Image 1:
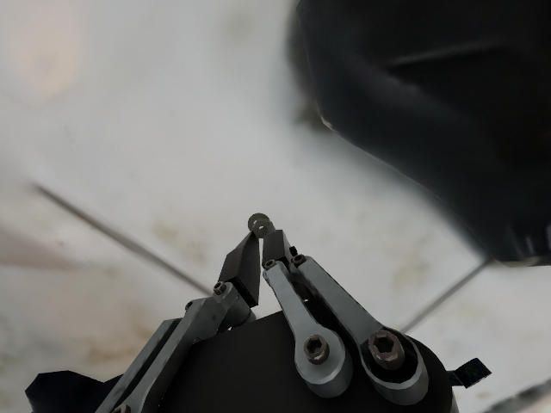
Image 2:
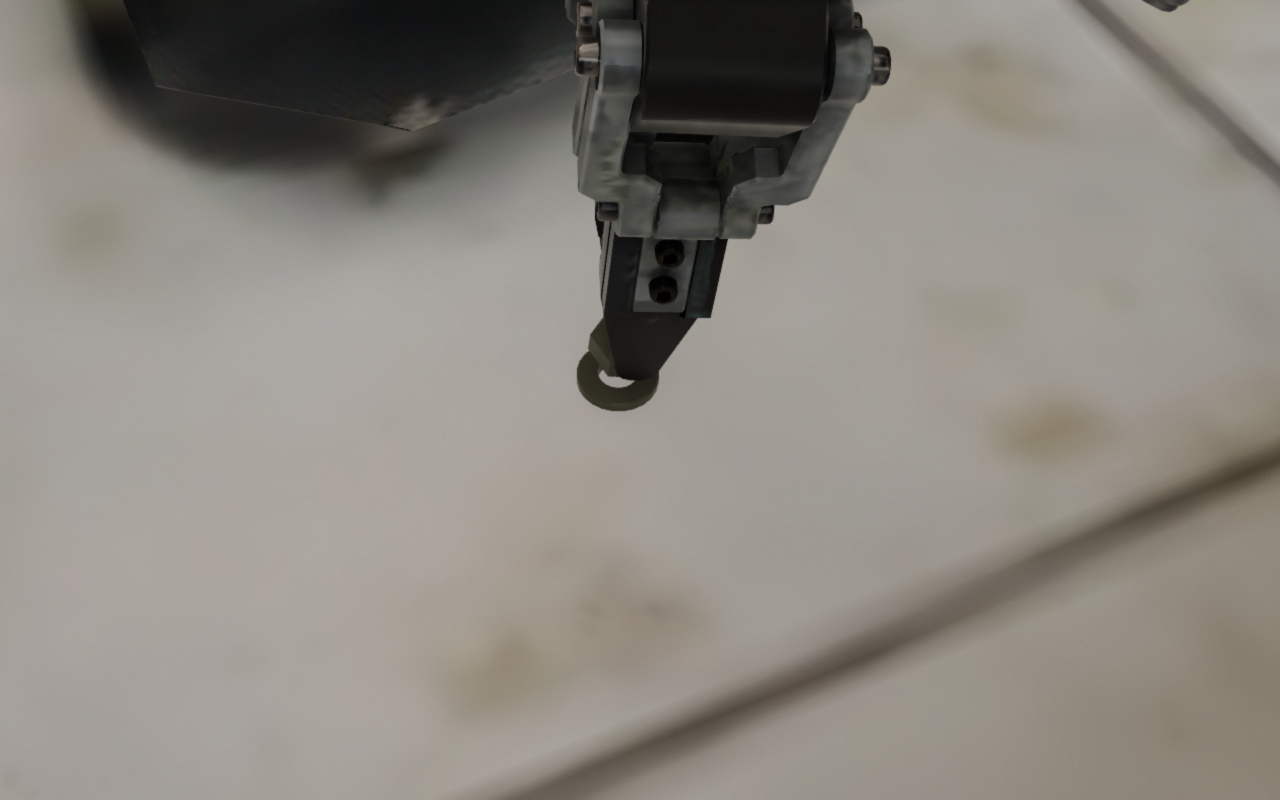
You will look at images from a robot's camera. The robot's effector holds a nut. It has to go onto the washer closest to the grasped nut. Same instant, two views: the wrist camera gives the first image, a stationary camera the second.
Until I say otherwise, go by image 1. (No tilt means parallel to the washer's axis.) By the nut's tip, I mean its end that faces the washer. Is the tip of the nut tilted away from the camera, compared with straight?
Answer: No

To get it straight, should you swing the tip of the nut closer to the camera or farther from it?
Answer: farther

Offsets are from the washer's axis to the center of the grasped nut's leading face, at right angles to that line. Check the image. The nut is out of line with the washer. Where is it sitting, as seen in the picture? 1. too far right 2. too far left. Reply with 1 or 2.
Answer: 1

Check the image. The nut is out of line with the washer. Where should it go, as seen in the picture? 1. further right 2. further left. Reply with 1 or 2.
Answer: 2
